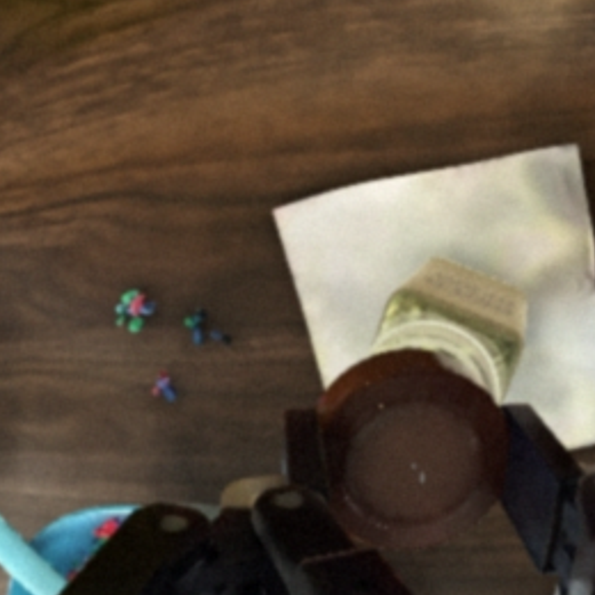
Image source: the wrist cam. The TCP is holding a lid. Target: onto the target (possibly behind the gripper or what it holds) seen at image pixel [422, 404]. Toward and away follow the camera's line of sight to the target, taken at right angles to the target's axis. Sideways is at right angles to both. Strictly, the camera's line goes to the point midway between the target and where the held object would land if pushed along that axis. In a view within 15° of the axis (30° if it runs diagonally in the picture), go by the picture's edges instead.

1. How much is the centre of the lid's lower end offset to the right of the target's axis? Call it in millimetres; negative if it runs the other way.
+0.2
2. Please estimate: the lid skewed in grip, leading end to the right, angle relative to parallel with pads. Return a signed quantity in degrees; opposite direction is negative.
+2
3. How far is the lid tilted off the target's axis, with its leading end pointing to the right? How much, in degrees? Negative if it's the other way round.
-19
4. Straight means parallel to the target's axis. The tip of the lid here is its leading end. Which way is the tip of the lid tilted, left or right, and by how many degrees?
Left, 19 degrees
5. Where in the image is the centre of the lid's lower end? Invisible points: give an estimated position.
[405, 441]
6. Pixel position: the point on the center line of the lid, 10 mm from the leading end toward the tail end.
[412, 461]
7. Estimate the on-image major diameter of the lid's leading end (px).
194
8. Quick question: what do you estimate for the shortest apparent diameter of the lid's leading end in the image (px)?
174
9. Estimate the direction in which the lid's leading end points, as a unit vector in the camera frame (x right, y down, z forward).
[-0.02, -0.33, 0.94]
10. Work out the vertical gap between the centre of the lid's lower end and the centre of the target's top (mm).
25.9
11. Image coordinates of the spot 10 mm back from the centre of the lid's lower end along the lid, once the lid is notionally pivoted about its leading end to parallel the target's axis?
[396, 457]
